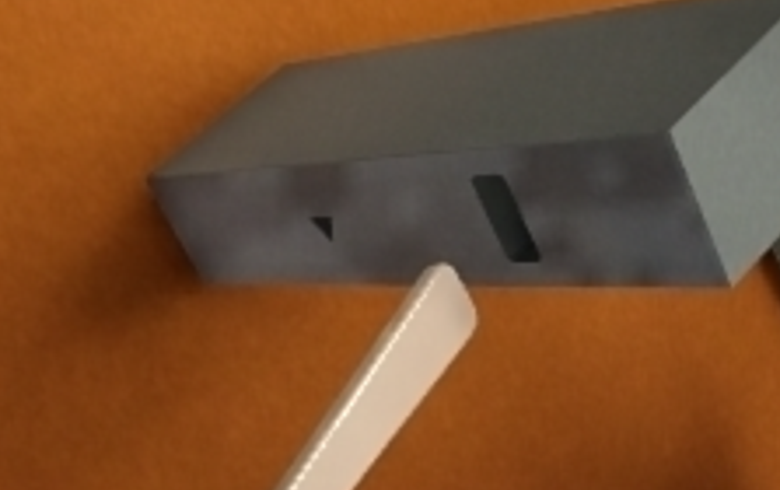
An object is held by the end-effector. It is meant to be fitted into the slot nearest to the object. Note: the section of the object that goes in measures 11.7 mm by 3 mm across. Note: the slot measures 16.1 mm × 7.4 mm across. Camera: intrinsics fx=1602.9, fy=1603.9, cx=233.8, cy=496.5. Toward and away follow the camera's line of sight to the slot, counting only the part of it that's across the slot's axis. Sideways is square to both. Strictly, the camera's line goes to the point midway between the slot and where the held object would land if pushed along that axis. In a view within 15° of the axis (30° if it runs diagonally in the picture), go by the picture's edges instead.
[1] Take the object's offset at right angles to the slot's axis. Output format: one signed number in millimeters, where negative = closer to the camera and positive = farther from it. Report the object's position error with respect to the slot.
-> -10

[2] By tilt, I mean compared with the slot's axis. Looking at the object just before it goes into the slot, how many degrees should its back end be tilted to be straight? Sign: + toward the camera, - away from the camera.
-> -9°

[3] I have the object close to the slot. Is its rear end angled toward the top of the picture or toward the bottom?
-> Bottom

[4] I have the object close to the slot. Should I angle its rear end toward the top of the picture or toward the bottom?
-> Top

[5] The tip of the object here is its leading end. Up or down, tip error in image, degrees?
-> Up 7°
